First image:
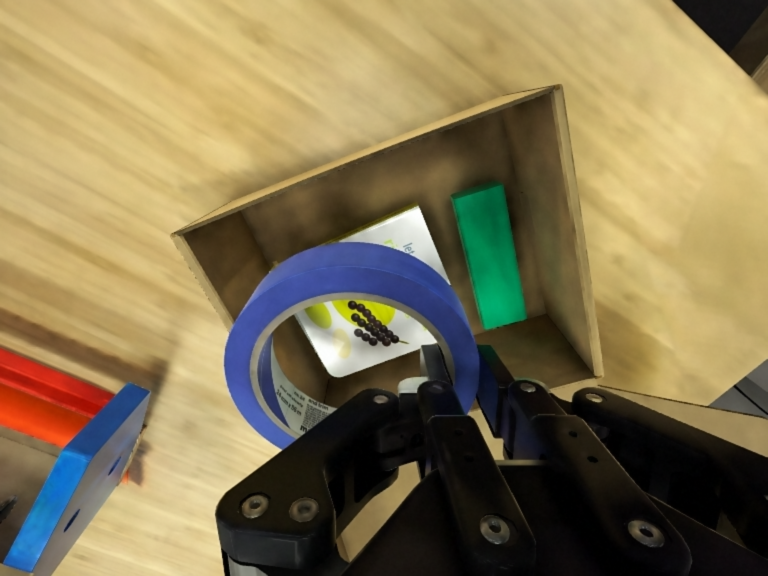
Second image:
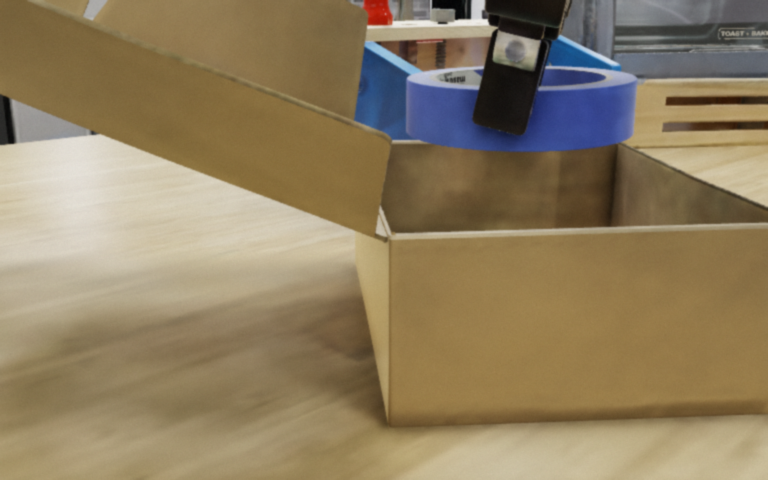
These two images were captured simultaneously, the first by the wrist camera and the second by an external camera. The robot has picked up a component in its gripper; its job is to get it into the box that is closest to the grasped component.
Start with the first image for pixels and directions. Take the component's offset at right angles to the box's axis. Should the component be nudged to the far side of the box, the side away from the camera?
No

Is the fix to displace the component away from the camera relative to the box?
No

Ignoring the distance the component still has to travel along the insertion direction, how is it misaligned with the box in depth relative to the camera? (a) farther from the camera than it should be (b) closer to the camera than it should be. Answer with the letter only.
a

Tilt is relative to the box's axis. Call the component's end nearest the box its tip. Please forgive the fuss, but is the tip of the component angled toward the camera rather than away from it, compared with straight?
Yes

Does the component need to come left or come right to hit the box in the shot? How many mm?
Right, 24.0 mm
